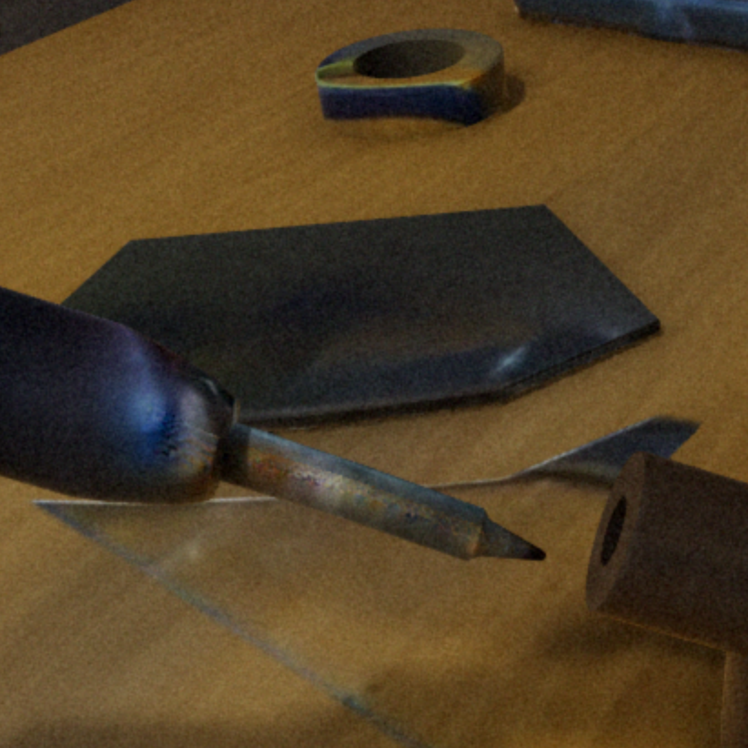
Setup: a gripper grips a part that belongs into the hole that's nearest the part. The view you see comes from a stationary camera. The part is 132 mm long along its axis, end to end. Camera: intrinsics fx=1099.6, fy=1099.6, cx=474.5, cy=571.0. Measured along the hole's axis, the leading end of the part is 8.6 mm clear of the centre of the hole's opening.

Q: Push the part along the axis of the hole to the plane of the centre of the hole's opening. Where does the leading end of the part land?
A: [612, 576]
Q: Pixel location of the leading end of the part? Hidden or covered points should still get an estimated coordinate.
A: [546, 557]
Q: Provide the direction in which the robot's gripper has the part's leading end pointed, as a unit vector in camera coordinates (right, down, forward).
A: [0.95, 0.28, 0.11]
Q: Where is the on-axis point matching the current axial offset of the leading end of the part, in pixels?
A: [550, 512]
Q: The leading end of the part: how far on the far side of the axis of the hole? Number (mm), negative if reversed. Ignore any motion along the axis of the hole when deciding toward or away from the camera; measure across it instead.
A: -7.0
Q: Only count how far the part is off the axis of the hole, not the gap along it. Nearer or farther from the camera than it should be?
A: nearer
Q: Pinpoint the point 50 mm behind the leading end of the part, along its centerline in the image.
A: [140, 437]
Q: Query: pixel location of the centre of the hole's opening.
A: [613, 531]
